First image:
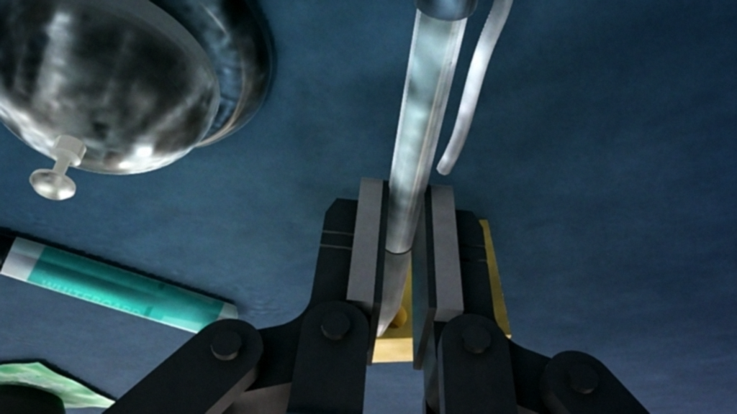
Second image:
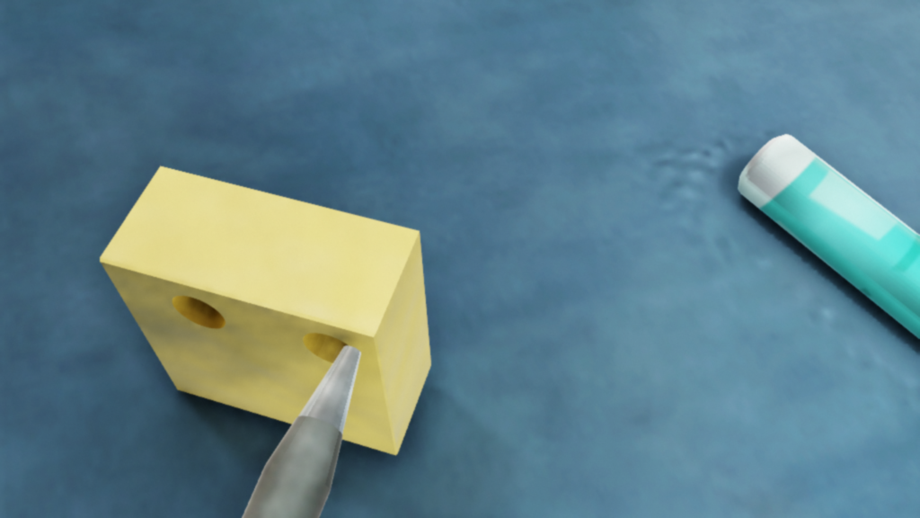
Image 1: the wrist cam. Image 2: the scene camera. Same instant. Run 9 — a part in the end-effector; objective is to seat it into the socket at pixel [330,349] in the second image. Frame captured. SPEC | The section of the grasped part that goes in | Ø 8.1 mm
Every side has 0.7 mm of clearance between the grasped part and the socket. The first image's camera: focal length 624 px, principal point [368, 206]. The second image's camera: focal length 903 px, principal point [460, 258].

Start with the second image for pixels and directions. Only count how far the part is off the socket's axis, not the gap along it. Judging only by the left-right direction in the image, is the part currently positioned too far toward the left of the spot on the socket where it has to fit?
No

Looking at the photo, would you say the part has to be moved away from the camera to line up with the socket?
Yes

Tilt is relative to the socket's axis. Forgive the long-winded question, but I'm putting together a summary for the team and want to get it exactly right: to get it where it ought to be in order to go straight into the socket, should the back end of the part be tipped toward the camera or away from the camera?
Toward
